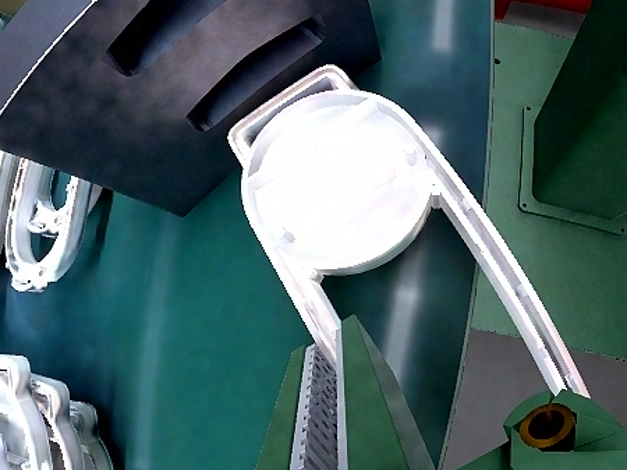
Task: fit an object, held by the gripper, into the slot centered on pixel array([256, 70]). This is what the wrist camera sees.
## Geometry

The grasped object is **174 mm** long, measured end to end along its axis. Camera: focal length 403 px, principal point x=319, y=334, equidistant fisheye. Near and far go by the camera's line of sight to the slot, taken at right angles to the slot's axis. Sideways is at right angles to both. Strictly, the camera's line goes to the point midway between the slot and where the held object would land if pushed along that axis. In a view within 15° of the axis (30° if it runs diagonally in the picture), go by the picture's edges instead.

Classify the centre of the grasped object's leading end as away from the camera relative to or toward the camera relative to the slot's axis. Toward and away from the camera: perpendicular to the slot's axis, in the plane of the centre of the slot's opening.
Away
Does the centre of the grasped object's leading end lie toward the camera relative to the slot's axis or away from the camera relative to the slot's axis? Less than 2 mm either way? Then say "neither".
Away
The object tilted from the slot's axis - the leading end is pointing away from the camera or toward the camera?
Away
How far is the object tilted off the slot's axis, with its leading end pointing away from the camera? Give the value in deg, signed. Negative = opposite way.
4
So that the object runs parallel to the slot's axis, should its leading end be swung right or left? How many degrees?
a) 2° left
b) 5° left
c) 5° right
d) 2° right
b
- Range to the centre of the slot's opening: 15.1 cm
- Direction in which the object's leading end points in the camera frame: [-0.48, -0.86, 0.16]
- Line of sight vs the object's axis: 50°
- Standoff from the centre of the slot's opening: 7.3 mm
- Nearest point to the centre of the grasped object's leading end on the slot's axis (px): x=266, y=81
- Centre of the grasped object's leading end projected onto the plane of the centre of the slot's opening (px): x=271, y=91
